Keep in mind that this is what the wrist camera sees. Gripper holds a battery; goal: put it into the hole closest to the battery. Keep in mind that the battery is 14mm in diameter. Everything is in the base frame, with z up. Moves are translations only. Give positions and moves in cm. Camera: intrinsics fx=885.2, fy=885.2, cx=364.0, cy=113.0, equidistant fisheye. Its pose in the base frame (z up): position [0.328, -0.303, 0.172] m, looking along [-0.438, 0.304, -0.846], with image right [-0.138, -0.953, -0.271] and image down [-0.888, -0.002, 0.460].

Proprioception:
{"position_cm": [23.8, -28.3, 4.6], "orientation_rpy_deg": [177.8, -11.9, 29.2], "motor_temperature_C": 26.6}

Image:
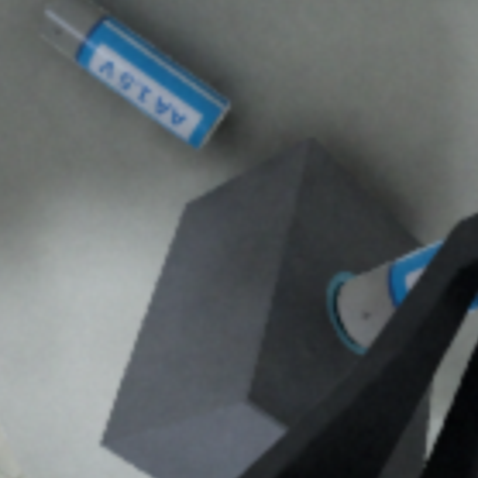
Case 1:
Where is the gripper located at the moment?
[23.8, -28.3, 4.6]
